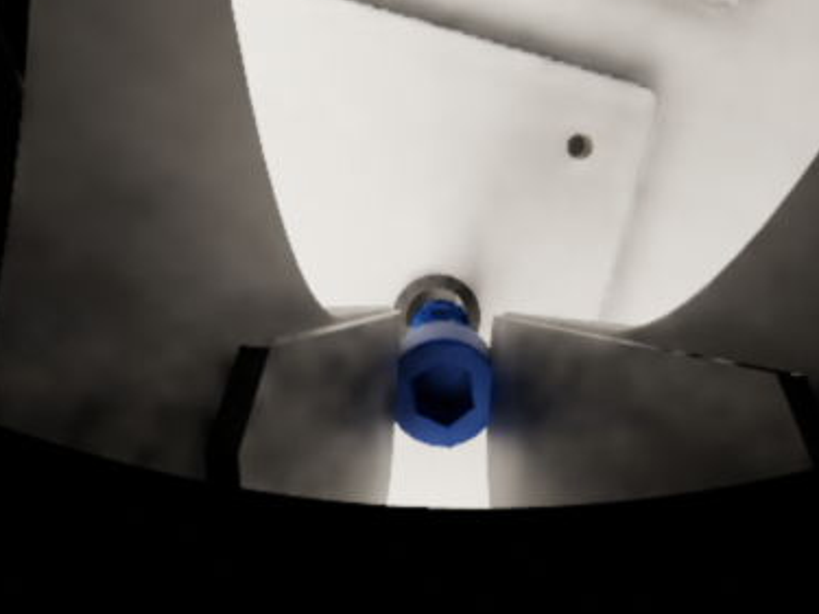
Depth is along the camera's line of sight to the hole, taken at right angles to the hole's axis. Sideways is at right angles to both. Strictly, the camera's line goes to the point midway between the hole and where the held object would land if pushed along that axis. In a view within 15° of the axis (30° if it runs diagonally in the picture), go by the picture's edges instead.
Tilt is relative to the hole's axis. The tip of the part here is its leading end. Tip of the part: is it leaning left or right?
Right.
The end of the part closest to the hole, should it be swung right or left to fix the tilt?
It should be swung left.
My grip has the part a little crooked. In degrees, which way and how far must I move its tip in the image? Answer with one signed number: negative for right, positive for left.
7.5°
